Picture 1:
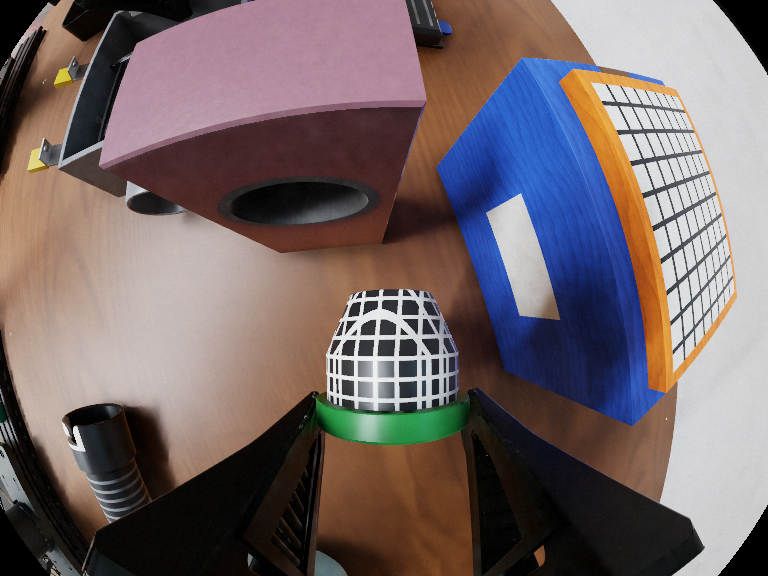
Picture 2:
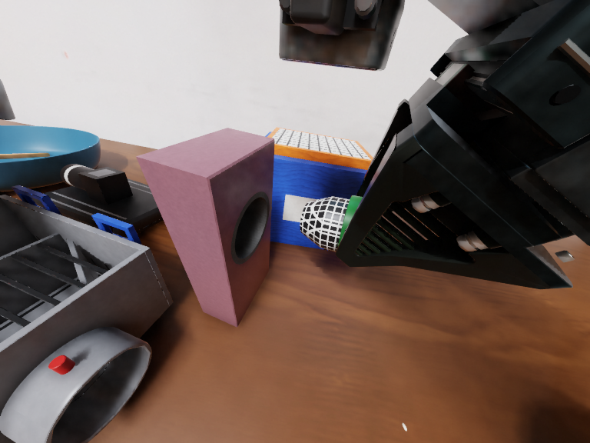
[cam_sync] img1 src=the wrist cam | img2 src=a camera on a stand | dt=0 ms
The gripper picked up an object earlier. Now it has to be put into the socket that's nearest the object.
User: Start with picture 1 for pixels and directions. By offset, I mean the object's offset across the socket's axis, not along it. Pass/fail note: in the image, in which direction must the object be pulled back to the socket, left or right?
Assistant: Left
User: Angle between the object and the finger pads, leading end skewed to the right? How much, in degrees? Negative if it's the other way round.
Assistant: 0
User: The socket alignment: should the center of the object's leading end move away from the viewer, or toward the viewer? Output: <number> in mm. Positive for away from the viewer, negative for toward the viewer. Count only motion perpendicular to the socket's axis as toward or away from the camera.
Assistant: 3.5
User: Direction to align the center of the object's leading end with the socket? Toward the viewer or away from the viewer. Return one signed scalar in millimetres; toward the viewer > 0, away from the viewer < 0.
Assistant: -3.5
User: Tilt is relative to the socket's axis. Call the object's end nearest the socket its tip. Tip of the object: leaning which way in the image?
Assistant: Right
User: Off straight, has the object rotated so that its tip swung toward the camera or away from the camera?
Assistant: Away from the camera
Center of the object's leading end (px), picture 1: (391, 295)
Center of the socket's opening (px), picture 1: (298, 207)
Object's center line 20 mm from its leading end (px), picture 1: (392, 362)
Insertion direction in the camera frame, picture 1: [-0.09, -1.00, 0.01]
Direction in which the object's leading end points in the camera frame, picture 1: [-0.01, -0.99, 0.17]
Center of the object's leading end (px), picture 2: (305, 217)
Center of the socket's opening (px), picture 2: (253, 228)
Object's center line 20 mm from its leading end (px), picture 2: (331, 223)
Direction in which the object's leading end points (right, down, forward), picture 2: [-0.91, -0.22, 0.34]
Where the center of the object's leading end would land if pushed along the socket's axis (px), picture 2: (269, 206)
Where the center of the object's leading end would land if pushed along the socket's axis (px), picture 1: (382, 198)
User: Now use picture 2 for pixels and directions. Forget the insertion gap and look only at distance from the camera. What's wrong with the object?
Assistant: Too far from the camera.
